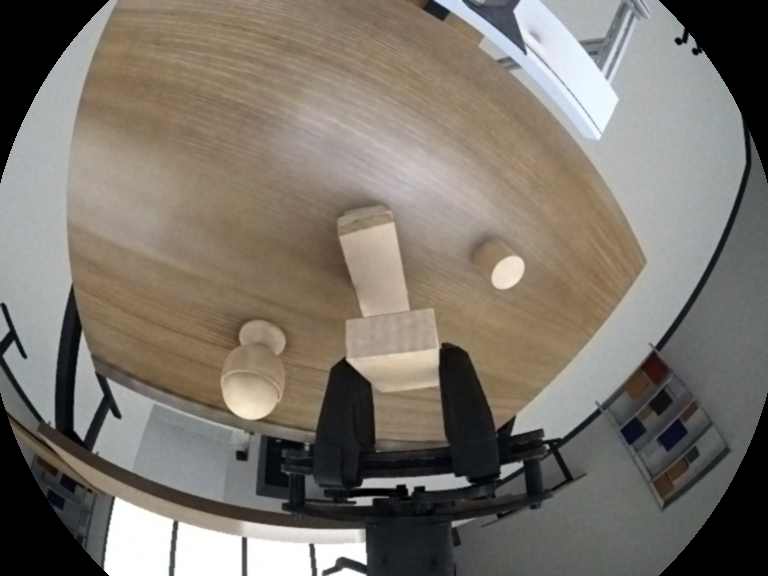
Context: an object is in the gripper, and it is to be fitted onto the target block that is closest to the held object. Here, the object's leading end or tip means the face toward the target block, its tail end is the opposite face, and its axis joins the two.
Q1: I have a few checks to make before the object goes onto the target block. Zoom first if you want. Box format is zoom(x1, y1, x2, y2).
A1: zoom(230, 120, 580, 470)
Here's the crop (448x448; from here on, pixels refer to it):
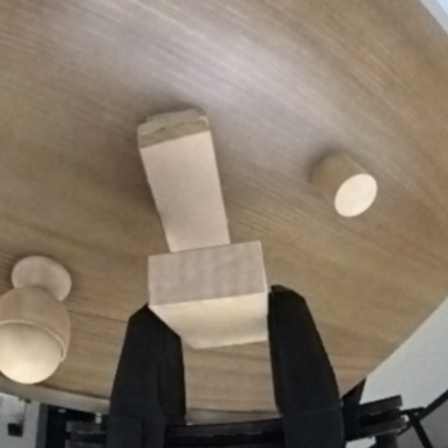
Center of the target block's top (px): (189, 201)
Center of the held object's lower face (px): (217, 286)
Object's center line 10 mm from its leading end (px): (220, 315)
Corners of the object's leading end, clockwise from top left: (147, 254), (259, 239), (263, 305), (191, 314)
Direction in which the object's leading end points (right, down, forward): [-0.06, -0.84, 0.53]
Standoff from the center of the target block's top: 49 mm
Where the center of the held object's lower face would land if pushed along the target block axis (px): (194, 209)
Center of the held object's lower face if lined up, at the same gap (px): (210, 277)
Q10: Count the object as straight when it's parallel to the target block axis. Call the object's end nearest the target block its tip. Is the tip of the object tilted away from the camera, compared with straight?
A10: No
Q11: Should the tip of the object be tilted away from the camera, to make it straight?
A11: Yes
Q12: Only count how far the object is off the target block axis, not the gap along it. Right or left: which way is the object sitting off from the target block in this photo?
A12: right
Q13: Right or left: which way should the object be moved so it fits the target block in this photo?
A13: left
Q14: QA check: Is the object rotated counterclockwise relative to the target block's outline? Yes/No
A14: Yes
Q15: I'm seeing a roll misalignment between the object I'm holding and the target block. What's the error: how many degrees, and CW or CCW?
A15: 3° CCW
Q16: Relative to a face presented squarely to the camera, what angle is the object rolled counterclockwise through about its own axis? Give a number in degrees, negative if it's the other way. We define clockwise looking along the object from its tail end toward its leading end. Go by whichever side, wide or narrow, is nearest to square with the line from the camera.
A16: 6
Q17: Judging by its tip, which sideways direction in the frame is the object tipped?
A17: Right
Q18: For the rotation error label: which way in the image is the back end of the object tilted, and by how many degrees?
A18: Left, 11°
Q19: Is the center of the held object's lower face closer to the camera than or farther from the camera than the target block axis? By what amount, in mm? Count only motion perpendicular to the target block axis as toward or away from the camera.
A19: 5 mm farther
